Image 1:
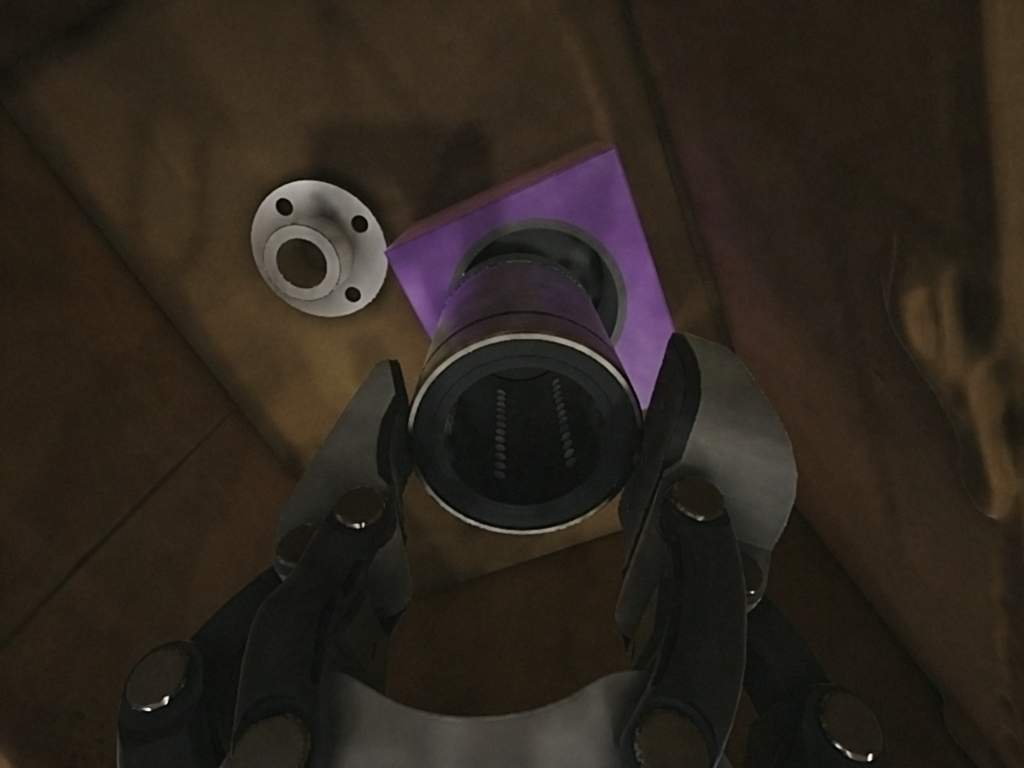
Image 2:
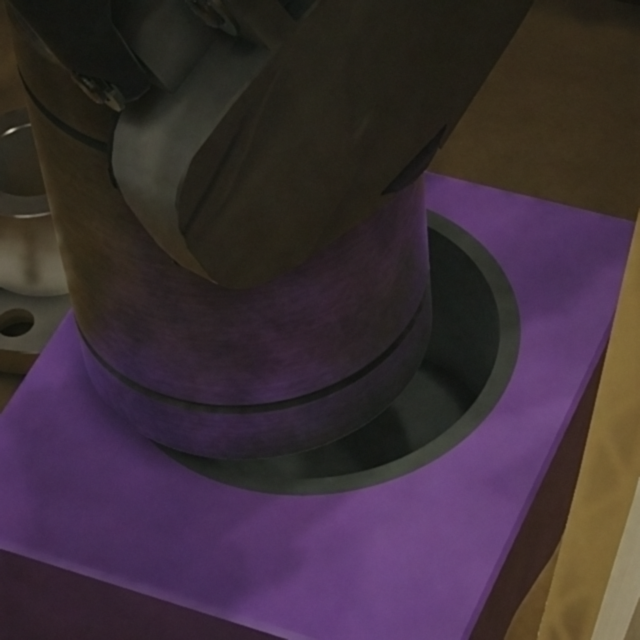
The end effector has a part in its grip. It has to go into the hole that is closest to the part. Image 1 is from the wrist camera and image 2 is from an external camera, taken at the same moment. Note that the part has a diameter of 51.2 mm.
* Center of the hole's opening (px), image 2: (315, 334)
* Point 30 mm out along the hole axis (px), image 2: (297, 188)
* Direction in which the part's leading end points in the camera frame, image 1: [-0.01, -0.44, 0.90]

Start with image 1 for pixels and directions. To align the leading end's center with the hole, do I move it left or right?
Right

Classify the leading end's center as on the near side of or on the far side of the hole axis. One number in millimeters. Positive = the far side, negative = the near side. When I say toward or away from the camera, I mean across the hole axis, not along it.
5

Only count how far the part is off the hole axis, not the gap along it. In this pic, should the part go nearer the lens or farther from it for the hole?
Nearer
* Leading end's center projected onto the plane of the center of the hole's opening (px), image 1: (518, 327)
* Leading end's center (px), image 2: (257, 324)
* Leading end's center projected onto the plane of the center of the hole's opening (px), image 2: (258, 334)
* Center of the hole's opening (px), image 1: (536, 311)
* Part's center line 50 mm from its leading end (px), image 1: (522, 399)
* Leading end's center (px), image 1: (518, 330)

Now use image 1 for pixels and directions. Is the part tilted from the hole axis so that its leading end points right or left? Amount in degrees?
Left, 1°

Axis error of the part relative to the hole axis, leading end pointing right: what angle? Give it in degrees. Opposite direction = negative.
-1
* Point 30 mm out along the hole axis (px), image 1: (540, 344)
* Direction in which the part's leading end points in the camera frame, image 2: [0.08, 0.66, 0.74]
